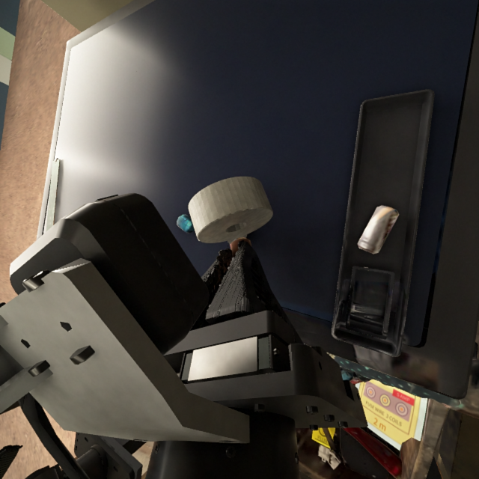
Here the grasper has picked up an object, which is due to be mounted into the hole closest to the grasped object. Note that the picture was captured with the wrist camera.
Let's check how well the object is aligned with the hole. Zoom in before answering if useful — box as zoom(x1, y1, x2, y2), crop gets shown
zoom(180, 190, 280, 290)
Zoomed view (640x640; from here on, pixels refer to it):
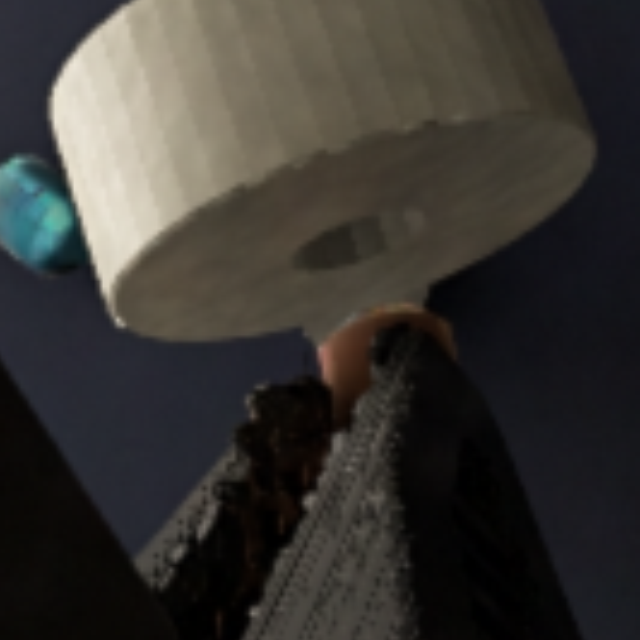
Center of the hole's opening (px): (358, 241)
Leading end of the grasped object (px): (381, 324)
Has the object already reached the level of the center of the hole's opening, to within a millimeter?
No
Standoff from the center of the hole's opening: 10.1 mm
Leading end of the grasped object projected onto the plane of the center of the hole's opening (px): (354, 249)
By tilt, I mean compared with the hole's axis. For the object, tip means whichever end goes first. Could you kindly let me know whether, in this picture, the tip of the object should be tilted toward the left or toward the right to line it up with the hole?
The tip should be tilted toward the left.
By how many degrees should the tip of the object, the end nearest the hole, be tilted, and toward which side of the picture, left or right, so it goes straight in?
6° to the left
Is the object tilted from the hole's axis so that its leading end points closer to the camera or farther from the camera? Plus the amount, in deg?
Farther, 9 deg
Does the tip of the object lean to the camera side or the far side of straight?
It leans to the far side, by 9°.
